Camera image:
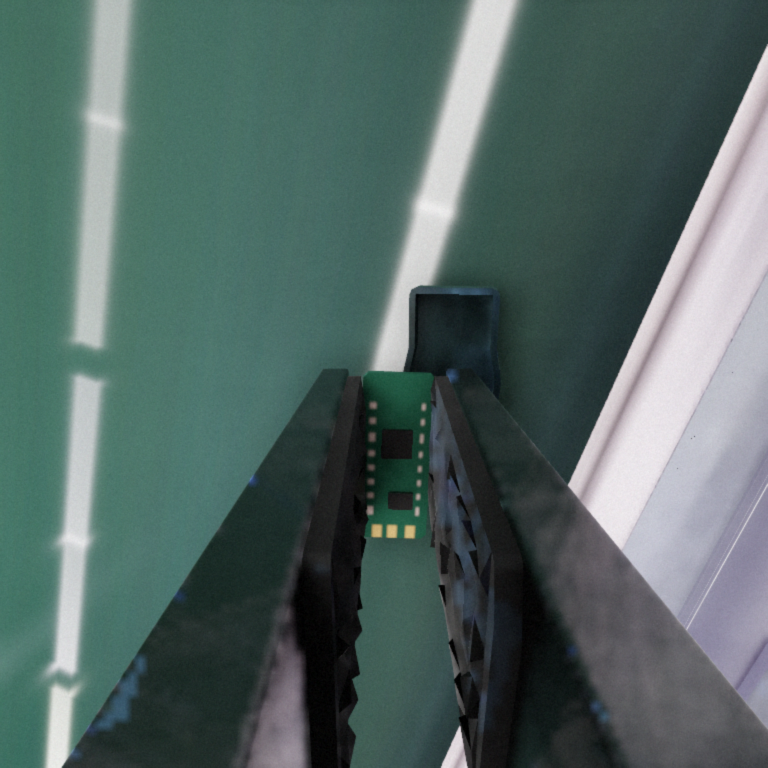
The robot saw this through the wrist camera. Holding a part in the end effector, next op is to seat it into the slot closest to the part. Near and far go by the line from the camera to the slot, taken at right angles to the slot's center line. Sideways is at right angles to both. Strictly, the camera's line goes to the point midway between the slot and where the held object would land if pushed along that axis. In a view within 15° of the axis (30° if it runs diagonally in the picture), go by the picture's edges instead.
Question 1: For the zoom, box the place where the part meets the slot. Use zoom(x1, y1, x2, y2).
zoom(250, 140, 680, 570)
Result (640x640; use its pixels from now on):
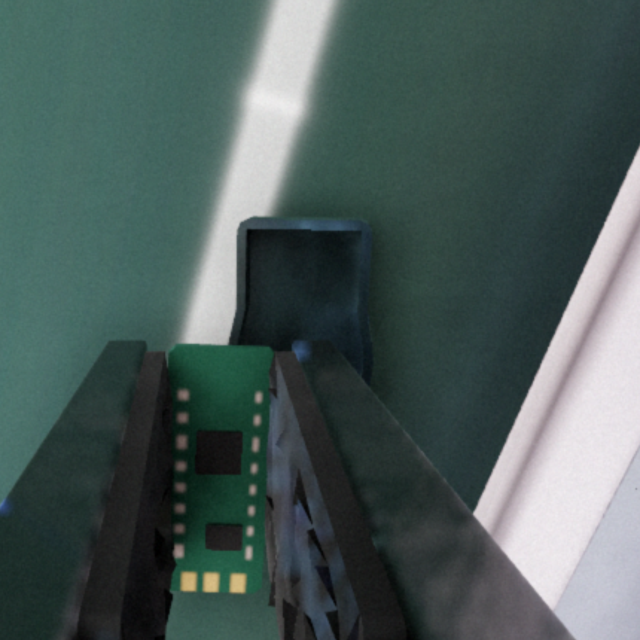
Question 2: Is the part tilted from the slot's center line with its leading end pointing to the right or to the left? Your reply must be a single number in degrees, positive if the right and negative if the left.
-13
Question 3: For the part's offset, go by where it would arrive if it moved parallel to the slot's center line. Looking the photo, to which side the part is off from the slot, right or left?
Left
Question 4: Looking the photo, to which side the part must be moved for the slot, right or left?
Right
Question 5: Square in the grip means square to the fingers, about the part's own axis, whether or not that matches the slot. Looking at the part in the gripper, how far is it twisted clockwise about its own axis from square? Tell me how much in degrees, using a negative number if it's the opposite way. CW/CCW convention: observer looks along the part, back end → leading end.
2
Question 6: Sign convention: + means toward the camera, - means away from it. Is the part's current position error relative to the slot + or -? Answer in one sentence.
The error is -.
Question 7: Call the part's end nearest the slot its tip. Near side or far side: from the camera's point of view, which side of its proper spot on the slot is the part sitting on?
Far side
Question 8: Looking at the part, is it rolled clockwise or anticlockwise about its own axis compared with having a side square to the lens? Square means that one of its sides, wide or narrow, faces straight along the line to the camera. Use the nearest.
clockwise
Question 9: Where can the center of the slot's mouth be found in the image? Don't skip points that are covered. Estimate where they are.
[298, 361]
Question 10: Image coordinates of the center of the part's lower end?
[217, 471]
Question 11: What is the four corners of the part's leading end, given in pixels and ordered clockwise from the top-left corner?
[169, 342], [276, 346], [260, 587], [163, 584]
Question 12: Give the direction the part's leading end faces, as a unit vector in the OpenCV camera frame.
[0.00, -0.30, 0.95]
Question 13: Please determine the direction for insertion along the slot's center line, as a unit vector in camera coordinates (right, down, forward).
[0.23, -0.27, 0.94]
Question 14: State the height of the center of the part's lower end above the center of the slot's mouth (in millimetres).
13
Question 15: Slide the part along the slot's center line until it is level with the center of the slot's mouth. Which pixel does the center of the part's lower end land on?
[237, 430]
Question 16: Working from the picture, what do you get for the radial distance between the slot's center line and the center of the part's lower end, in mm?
12
